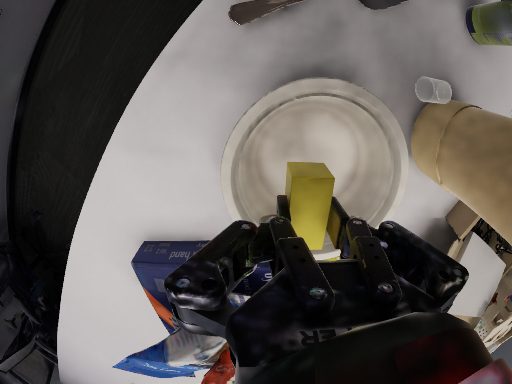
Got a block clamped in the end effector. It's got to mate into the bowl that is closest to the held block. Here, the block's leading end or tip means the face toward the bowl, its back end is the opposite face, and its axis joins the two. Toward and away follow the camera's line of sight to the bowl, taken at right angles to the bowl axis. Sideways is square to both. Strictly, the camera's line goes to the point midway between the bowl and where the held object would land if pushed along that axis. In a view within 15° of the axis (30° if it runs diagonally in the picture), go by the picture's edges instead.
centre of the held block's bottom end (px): (302, 197)
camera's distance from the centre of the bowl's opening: 18.4 cm
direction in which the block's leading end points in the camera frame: [0.02, -0.44, 0.90]
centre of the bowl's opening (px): (321, 183)
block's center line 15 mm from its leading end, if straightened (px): (305, 206)
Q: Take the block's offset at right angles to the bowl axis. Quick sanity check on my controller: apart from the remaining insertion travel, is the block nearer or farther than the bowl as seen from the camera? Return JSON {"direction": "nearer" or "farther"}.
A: {"direction": "farther"}
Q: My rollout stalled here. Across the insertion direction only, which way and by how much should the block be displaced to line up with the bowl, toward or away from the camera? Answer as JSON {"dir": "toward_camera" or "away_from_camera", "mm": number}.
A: {"dir": "toward_camera", "mm": 4.5}
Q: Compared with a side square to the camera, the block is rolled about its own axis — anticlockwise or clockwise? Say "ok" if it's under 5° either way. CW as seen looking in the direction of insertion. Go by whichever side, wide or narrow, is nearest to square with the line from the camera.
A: clockwise
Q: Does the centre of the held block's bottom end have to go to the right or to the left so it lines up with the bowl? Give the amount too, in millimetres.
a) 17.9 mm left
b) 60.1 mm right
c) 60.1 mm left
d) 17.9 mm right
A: d
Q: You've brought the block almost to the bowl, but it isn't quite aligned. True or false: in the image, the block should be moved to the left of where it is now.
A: False
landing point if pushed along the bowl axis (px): (302, 196)
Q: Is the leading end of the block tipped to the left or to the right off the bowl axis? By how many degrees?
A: 1° left
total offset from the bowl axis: 18.5 mm
